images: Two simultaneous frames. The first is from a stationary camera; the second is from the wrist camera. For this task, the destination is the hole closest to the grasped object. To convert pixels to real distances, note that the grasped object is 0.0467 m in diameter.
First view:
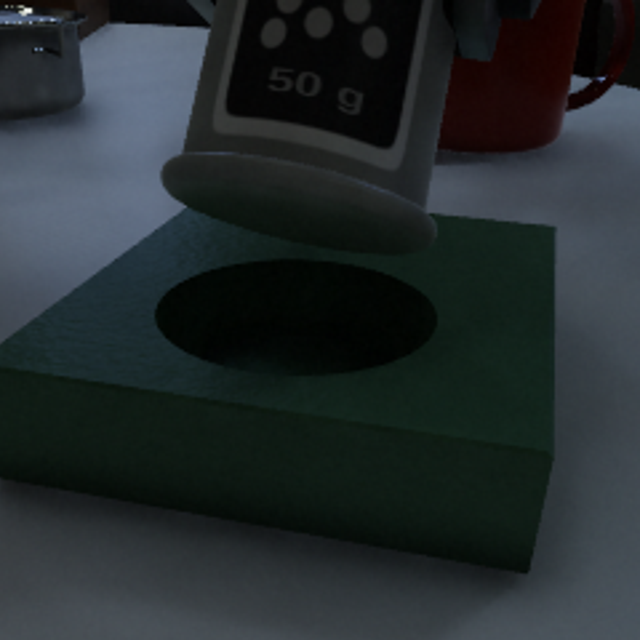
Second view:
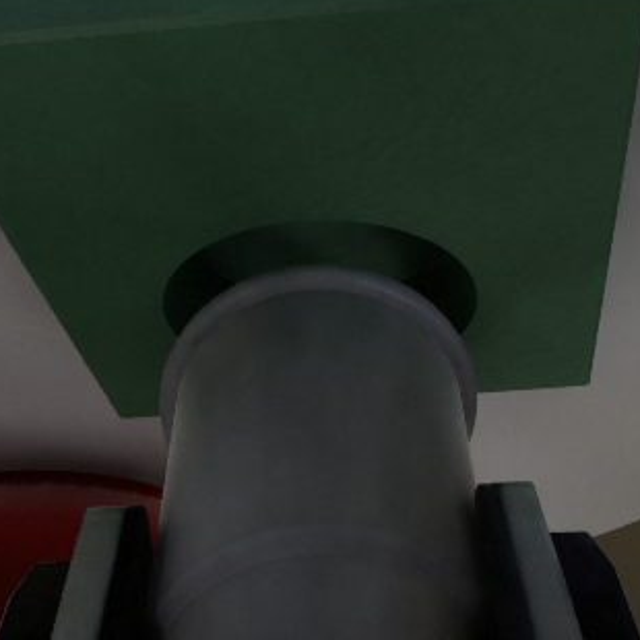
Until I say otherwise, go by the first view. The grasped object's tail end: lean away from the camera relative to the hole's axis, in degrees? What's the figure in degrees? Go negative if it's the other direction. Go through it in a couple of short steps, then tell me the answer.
If it were straight, the grasped object would be seen about 72° from end-on
It's seen about 100° from end-on
Its tail end leans 100 - 72 = 28° away from the camera, so its leading end points towards the camera
=> 28

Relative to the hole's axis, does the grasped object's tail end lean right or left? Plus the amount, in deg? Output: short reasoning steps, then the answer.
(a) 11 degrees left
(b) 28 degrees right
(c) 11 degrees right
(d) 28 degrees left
Leading end at (297, 223)
30 mm back along its center line: (333, 44)
If it were straight, that would be at (299, 25)
The difference has a component of 36.4 px right
At about 6.35 px/mm, that's 36.4 / 6.35 = 5.7 mm
Its tail end leans asin(5.7 / 30) = 11° that way, so its leading end points left
=> c
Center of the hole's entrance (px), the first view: (297, 309)
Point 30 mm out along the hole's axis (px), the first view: (299, 133)
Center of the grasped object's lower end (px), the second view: (319, 397)
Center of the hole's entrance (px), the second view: (320, 309)
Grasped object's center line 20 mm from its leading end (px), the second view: (320, 484)
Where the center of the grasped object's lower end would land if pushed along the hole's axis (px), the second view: (318, 307)
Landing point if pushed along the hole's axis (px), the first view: (296, 307)
